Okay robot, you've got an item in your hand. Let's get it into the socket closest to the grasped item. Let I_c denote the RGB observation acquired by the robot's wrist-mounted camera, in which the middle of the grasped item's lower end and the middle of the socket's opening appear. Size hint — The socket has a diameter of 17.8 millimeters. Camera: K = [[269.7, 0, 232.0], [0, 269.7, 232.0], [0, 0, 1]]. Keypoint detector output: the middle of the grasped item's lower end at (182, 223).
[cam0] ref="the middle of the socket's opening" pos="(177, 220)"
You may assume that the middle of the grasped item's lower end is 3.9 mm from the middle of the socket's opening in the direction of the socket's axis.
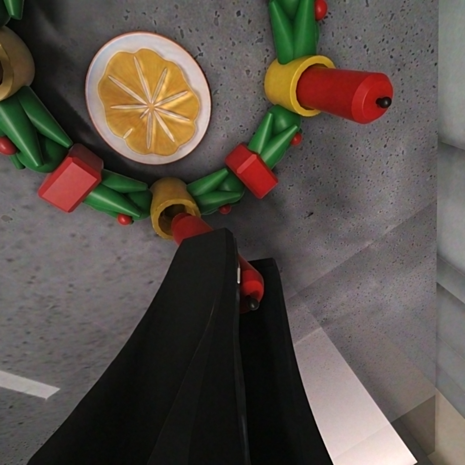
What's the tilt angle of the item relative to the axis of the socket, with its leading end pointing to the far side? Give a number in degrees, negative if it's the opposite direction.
5
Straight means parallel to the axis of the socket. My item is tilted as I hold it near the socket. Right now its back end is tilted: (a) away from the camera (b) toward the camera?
b
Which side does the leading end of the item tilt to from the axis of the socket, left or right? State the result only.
Left
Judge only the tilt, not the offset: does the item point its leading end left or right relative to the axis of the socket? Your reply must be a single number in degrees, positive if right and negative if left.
-10
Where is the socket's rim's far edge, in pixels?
(182, 235)
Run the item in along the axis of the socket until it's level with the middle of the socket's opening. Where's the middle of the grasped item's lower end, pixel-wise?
(181, 219)
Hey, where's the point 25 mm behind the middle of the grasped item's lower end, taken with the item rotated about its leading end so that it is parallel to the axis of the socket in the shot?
(193, 254)
